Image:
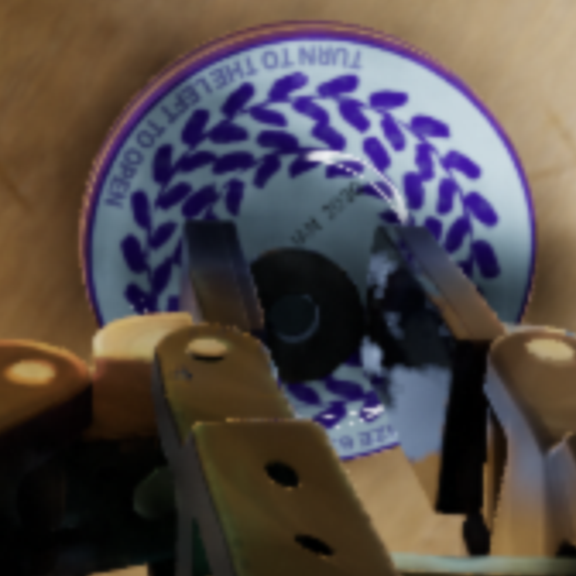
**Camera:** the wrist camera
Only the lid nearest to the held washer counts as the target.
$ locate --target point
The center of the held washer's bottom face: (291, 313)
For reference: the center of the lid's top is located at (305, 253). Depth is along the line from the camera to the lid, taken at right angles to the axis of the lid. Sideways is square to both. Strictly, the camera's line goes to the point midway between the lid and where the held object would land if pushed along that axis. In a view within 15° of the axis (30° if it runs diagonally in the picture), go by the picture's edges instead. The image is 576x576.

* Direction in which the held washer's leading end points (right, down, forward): [0.01, -0.19, 0.98]
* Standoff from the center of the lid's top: 0.0054 m
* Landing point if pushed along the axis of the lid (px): (286, 301)
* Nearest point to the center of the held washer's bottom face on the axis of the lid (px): (310, 263)
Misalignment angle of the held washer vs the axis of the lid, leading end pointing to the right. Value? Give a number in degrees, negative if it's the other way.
-3
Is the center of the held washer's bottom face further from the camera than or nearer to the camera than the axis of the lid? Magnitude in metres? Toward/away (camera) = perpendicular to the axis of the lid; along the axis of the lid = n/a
0.0058 m further
